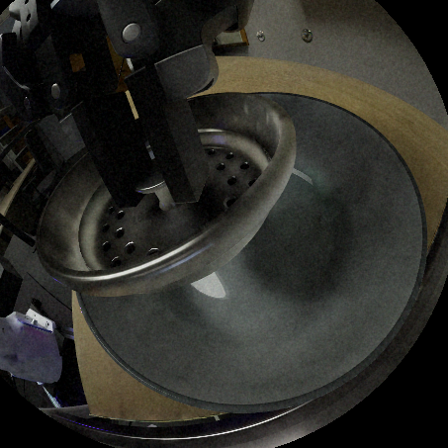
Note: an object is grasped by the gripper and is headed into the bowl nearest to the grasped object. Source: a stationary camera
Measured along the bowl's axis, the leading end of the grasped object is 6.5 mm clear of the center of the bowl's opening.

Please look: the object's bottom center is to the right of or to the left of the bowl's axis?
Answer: left

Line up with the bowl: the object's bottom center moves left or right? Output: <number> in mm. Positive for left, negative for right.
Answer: -27.0

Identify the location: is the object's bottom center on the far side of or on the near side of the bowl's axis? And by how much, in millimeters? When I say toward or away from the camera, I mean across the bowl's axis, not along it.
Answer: 13.6 mm to the near side

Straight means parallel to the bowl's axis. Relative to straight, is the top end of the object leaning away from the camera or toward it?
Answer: It leans 5 degrees away from the camera.

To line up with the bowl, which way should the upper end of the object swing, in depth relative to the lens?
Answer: Toward the lens

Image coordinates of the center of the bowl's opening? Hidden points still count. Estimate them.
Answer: [231, 164]

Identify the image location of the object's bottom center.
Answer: [171, 200]

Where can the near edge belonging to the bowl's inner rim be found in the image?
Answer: [338, 382]

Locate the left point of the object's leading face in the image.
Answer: [100, 229]

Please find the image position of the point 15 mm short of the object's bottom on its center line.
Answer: [152, 168]

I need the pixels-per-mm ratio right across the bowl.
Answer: 2.3

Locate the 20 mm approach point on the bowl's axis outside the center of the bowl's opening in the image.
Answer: [220, 123]

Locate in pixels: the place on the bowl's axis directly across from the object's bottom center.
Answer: [228, 152]

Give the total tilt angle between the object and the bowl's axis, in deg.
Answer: 5
